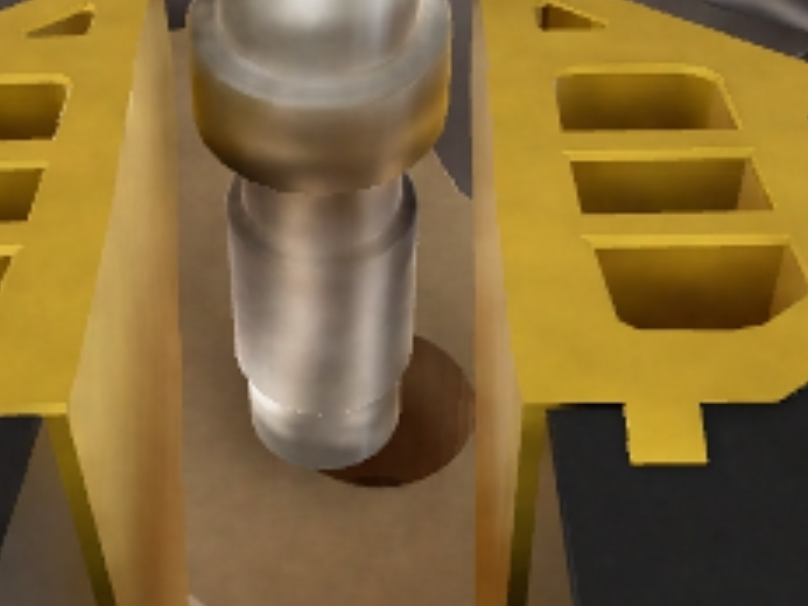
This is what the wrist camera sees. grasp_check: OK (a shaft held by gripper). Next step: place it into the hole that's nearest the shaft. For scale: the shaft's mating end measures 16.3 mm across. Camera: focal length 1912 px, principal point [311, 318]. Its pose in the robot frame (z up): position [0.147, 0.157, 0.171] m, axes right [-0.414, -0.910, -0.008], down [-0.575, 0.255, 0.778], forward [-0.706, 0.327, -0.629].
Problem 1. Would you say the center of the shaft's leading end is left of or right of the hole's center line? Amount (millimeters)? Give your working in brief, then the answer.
Leading end at [324, 413], hole at [377, 405]
Gap along the axis ≈ 3.0 mm
Pushed straight in, it lands at [325, 431]
Its miss has a component of 51.8 px left
Scale that way ≈ 10.32 px/mm
Offset = 51.8 / 10.32 = 5.0 mm
=> 5.0 mm left

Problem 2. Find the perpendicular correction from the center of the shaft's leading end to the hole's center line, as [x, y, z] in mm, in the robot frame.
[-2.0, -4.6, -3.1]

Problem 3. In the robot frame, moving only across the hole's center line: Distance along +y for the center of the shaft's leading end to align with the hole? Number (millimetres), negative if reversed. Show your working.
Move right ≈ 5.0 mm, along [-0.40, -0.92, 0.00]
Move farther from the camera ≈ 3.1 mm, along [0.00, 0.00, -1.00]
y: 5.0 × -0.92 + 3.1 × 0.0 = -4.6 mm
=> -4.6

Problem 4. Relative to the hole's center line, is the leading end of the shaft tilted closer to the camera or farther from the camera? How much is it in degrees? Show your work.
Leading end at [324, 413]
50 mm back along its center line: [321, 14]
If it were straight, that would be at [317, 18]
The difference has a component of 3.9 px farther from the camera
At about 9.06 px/mm, that's 3.9 / 9.06 = 0.4 mm
Its rear end leans asin(0.4 / 50) = 0° that way
=> 0 degrees

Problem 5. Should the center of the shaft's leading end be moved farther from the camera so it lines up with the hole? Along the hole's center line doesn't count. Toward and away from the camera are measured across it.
Yes

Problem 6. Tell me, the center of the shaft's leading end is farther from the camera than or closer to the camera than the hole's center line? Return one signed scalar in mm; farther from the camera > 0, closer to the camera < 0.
-3.1

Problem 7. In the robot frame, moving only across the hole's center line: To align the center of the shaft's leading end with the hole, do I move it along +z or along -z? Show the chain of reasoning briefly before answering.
Move right ≈ 5.0 mm, along [-0.40, -0.92, 0.00]
Move farther from the camera ≈ 3.1 mm, along [0.00, 0.00, -1.00]
z: 5.0 × 0.0 + 3.1 × -1.0 = -3.1 mm
=> -z

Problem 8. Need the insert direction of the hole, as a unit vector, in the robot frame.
[-0.92, 0.40, 0.00]
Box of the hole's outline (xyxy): [279, 328, 475, 488]
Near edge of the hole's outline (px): [378, 488]
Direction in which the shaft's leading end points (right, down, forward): [0.01, 0.64, 0.77]
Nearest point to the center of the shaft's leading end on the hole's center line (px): [377, 386]
